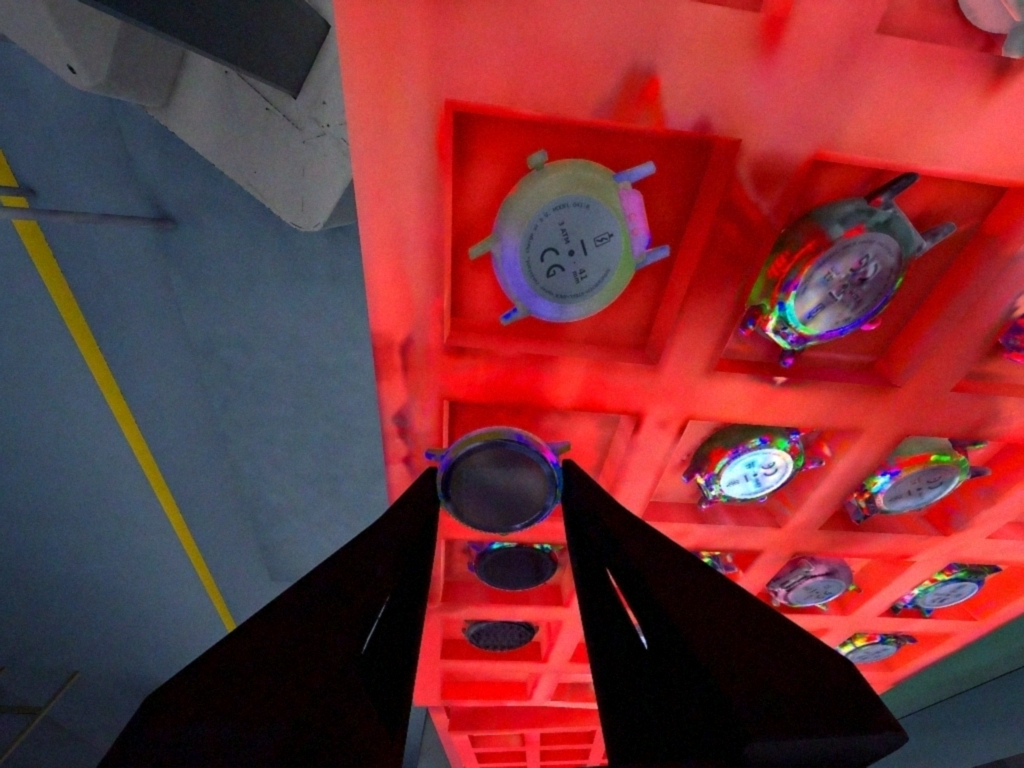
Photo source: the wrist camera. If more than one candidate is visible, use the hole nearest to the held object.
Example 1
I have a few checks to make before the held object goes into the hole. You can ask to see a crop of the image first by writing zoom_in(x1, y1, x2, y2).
zoom_in(300, 250, 740, 690)
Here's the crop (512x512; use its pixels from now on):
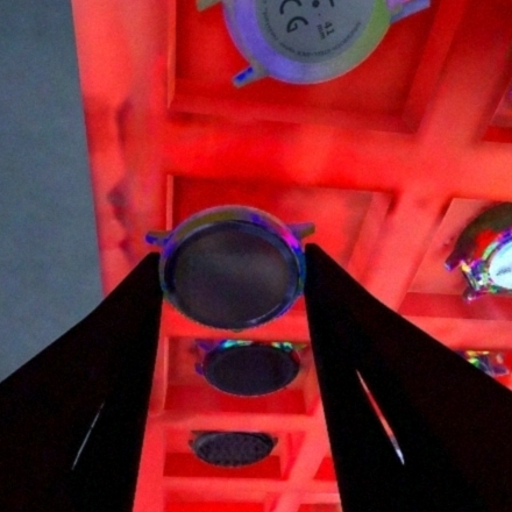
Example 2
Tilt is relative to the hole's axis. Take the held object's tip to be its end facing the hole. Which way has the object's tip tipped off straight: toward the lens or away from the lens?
Away from the lens, by 8°.
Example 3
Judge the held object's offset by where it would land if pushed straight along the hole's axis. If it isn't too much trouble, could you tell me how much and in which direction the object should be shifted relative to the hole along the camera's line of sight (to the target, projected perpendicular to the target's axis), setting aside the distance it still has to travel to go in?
5.1 mm away from the camera
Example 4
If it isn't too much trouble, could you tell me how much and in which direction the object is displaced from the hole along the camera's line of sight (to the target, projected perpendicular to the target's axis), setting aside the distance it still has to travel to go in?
5.1 mm toward the camera
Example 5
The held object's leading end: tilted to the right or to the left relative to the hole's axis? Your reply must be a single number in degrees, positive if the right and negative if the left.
0
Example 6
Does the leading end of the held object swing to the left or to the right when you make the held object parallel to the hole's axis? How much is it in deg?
0°
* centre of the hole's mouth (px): (268,252)
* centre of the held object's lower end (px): (233,255)
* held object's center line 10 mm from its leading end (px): (232,277)
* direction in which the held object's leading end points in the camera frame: [-0.02, -0.38, 0.92]
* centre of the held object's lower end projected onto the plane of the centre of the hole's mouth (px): (233,242)
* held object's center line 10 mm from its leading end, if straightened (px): (232,280)
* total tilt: 8°
